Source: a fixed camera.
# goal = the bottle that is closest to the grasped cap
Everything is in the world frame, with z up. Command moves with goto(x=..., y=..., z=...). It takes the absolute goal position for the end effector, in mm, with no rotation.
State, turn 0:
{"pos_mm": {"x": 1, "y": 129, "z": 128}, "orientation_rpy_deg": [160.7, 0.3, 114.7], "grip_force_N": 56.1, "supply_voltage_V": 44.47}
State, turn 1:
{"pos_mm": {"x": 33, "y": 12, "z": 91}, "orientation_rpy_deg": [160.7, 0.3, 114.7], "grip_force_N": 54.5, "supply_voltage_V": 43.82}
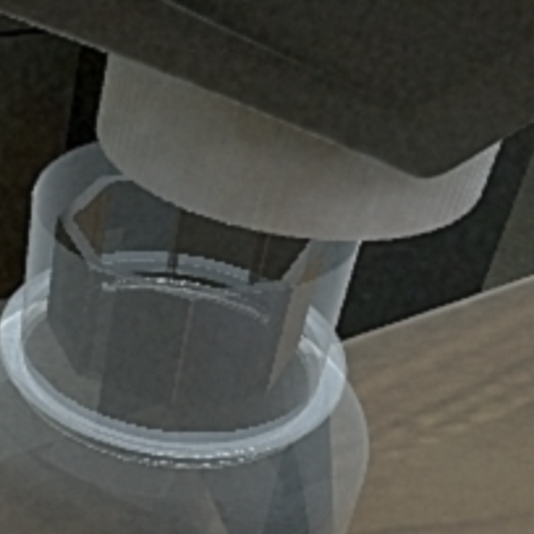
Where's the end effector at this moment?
{"x": 33, "y": 12, "z": 91}
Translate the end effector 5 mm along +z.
goto(x=33, y=12, z=96)
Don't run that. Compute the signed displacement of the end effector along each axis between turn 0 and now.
{"x": 32, "y": -117, "z": -37}
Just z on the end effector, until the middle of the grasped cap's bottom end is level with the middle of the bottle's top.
goto(x=33, y=12, z=85)
